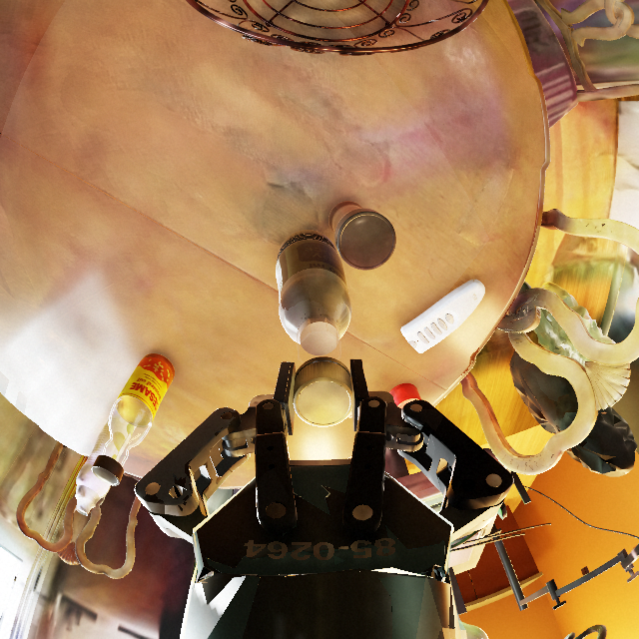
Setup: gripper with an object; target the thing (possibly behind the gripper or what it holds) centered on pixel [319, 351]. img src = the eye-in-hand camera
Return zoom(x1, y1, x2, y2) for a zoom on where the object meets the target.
zoom(250, 320, 370, 440)
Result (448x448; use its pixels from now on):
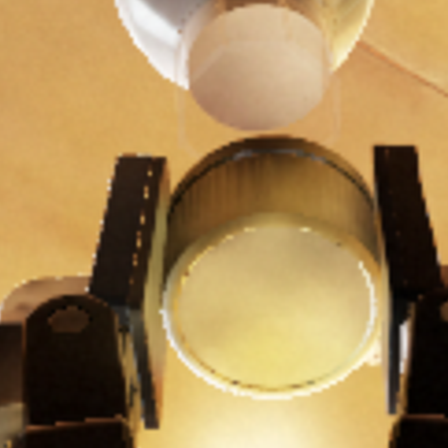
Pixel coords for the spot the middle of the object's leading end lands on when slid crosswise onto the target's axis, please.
[265, 172]
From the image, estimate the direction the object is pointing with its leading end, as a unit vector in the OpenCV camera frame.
[-0.01, -0.36, 0.93]
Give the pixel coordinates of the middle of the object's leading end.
[271, 232]
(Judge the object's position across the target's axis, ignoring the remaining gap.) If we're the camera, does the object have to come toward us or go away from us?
toward us
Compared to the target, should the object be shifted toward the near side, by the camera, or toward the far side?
Toward the near side, 11 mm.
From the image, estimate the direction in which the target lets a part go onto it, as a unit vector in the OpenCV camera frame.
[-0.07, -0.46, 0.88]
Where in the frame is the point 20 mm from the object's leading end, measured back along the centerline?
[274, 310]
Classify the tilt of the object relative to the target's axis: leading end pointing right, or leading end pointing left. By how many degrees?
Right, 3 deg
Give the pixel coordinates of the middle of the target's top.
[258, 114]
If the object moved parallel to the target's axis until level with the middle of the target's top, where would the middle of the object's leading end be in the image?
[264, 173]
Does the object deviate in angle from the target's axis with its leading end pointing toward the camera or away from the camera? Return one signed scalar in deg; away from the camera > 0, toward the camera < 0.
7
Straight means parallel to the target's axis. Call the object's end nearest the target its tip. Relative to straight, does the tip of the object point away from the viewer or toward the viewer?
away
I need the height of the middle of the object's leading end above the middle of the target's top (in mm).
15 mm
